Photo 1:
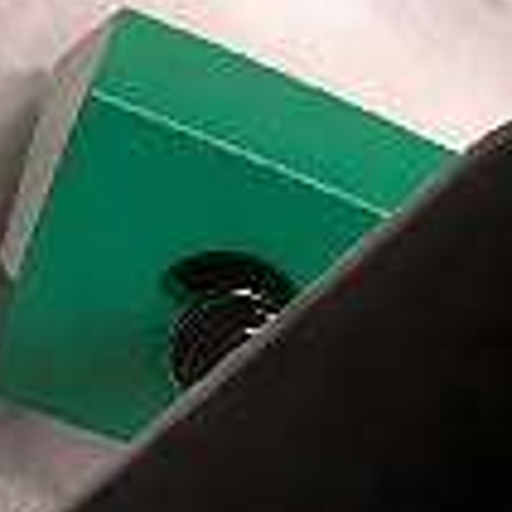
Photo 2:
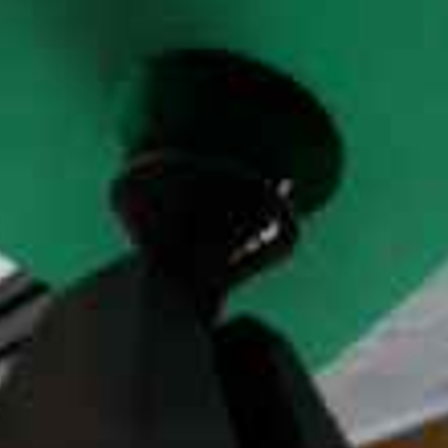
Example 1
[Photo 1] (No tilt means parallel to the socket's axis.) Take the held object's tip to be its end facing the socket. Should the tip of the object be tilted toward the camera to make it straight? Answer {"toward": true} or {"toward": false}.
{"toward": true}

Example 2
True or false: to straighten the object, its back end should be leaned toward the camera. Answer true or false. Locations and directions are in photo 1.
false

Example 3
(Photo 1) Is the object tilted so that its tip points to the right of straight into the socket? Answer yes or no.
no

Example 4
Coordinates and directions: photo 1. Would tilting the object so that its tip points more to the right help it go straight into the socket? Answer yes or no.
yes
